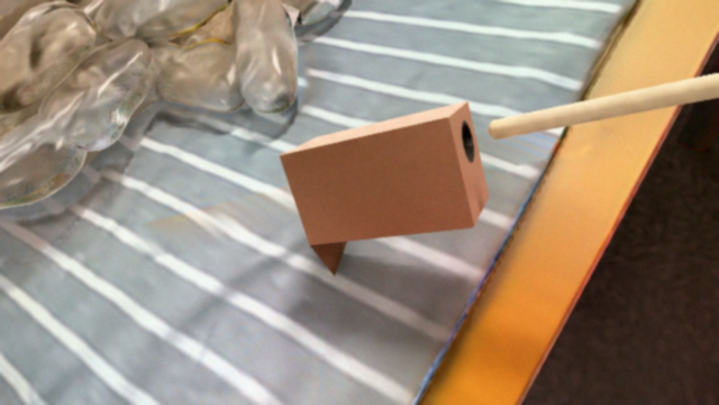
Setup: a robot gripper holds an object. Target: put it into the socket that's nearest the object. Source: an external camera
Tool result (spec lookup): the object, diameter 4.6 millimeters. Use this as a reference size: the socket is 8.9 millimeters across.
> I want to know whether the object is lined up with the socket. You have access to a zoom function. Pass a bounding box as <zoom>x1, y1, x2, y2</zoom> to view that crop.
<zoom>420, 0, 640, 220</zoom>
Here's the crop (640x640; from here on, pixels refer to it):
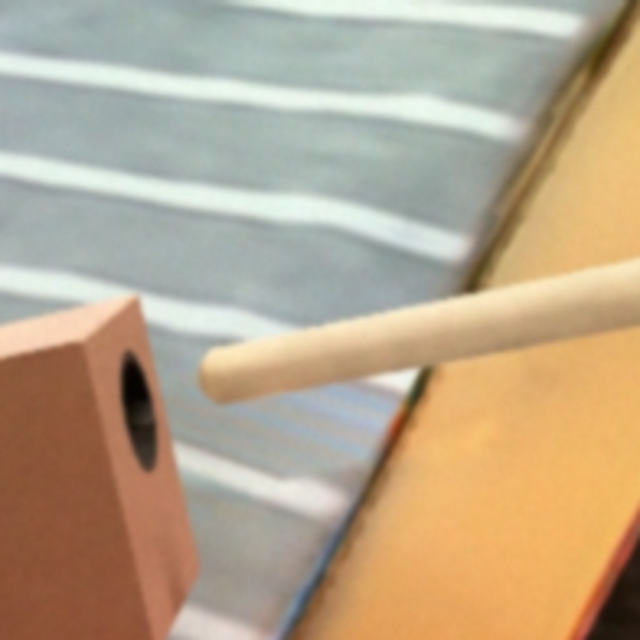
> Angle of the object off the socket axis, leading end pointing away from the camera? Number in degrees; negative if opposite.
1
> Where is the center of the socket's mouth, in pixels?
(139, 411)
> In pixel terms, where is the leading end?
(202, 380)
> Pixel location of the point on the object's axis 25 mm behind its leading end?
(549, 310)
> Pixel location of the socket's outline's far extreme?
(152, 408)
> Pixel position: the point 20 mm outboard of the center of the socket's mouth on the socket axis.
(394, 361)
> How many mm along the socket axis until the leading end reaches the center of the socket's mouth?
6 mm
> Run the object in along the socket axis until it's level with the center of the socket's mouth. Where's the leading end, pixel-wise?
(132, 394)
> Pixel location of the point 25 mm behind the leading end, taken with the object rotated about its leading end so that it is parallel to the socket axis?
(549, 309)
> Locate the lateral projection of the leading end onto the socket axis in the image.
(209, 397)
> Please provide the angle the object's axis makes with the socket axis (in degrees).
1°
